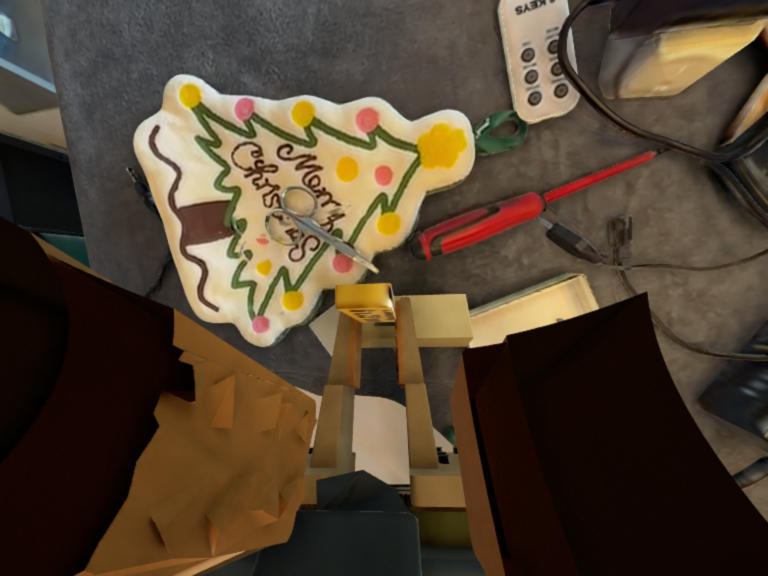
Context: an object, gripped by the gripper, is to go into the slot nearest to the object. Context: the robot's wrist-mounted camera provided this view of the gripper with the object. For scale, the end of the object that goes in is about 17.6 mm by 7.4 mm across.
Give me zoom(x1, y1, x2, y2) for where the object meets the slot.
zoom(330, 200, 490, 360)
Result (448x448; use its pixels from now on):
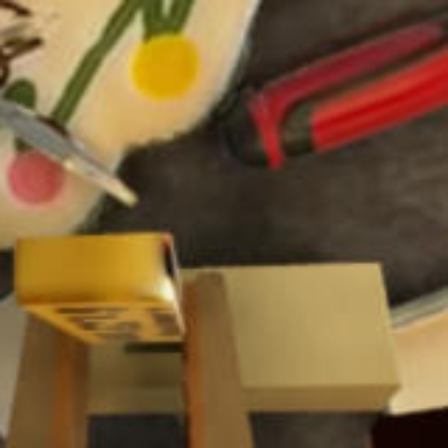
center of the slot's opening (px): [167, 330]
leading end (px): [134, 321]
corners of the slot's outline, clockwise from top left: [117, 309], [218, 306], [220, 352], [115, 354]
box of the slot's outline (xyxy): [115, 306, 220, 354]
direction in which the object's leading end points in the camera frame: [0.08, 0.24, 0.97]
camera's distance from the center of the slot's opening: 11.6 cm
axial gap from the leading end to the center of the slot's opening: 9.6 mm
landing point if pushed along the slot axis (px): [140, 341]
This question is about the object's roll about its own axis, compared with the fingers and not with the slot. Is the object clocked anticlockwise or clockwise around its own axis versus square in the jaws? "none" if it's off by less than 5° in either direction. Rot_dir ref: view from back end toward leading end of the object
none
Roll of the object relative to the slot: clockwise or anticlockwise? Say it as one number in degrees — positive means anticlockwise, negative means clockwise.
0
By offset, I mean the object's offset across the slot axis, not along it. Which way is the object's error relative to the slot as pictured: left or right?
Left
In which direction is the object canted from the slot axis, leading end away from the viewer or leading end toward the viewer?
away
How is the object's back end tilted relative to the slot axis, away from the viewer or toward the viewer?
toward
